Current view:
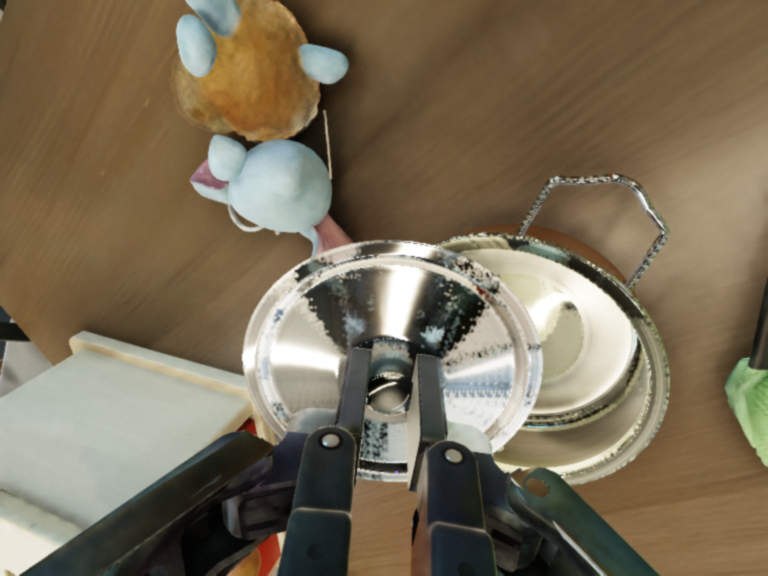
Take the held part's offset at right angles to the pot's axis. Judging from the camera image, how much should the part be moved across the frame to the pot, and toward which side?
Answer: 32 mm toward the right
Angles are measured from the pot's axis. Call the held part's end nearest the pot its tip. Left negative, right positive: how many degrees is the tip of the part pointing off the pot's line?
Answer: -21°
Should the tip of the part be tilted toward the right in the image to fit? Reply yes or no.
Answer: yes
